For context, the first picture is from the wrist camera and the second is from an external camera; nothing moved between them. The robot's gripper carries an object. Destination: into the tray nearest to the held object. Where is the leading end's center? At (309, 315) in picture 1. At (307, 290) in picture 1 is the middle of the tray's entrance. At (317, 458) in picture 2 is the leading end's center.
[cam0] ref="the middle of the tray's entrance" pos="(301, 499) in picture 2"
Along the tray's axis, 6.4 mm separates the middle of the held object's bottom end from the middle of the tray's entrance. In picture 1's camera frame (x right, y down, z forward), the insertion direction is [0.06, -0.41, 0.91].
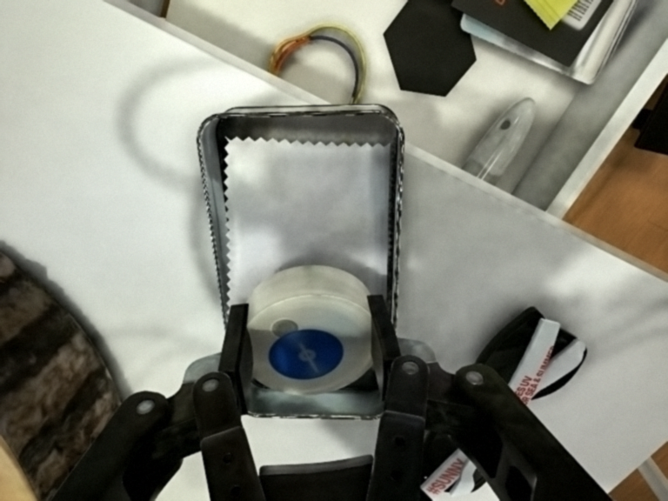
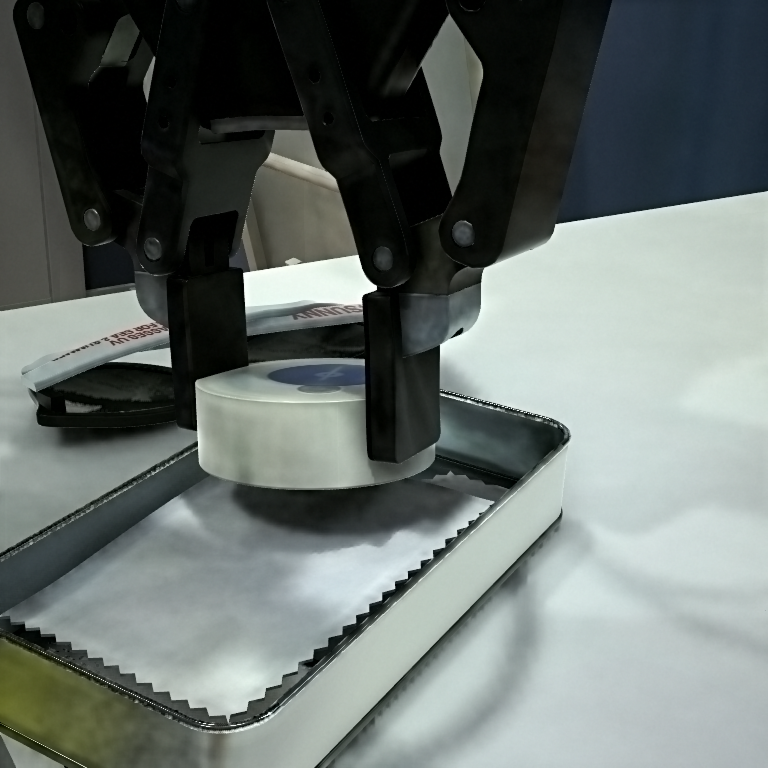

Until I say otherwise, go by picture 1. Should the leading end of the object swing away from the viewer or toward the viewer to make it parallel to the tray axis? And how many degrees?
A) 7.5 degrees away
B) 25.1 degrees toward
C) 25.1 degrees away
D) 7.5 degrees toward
A
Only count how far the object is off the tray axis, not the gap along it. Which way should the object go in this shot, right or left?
It should go left.
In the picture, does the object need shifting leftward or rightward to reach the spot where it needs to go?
It needs shifting leftward.
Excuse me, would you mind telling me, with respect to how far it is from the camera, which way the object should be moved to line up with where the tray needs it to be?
Nearer the camera
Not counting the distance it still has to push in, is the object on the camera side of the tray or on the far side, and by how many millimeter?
On the far side, 8.4 mm.
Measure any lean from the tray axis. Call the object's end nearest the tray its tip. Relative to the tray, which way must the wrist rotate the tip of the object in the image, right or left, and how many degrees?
Right, 10.7 degrees
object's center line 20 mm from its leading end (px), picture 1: (312, 349)
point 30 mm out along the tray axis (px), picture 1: (297, 329)
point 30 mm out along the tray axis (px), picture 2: (301, 381)
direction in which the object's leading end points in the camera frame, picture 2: [0.01, 0.98, 0.19]
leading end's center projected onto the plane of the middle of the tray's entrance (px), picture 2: (317, 482)
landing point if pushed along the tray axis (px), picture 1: (311, 308)
